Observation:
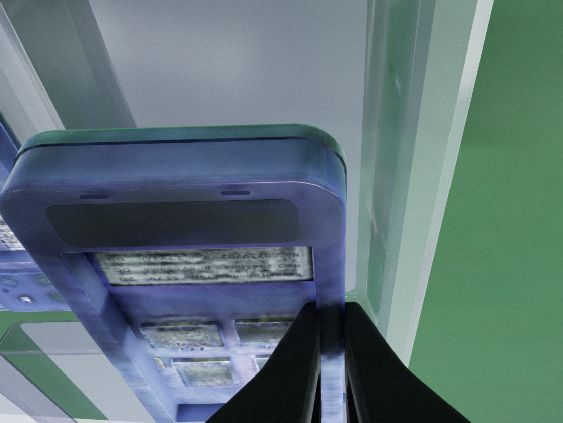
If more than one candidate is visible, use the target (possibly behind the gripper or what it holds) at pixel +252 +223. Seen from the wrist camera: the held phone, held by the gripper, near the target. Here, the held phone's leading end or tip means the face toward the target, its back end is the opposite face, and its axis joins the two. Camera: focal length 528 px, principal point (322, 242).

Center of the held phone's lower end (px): (245, 323)
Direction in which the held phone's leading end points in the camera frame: [-0.02, -0.78, 0.62]
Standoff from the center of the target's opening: 34.5 mm
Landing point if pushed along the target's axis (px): (255, 220)

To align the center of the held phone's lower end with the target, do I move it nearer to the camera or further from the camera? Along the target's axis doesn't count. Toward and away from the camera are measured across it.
Further

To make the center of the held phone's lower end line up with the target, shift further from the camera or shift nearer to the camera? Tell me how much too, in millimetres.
Further, 1.2 mm

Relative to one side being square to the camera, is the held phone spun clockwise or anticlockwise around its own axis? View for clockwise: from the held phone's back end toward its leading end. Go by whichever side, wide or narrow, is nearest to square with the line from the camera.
Anticlockwise

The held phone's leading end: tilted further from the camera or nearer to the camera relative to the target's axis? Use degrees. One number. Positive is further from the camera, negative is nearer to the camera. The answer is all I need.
0

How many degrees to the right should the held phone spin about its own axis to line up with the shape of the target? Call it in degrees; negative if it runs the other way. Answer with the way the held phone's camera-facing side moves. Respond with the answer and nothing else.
0

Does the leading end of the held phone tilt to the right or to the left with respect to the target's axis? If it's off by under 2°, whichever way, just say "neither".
neither
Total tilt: 1°
